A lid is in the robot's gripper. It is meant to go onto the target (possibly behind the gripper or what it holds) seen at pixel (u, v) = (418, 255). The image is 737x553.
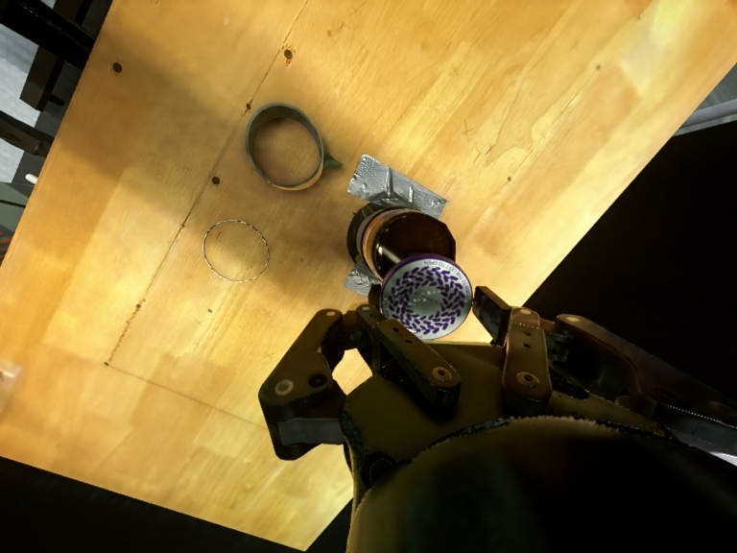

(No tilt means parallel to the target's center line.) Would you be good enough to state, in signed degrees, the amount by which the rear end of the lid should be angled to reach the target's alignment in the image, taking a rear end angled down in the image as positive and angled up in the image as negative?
-4°

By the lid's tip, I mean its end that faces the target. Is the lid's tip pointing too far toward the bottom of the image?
No

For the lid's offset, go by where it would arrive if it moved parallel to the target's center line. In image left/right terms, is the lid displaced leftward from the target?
No

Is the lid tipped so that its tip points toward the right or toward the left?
Its tip points toward the right.

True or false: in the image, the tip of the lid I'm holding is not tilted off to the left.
True

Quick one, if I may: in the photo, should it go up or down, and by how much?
Up, 29.8 mm
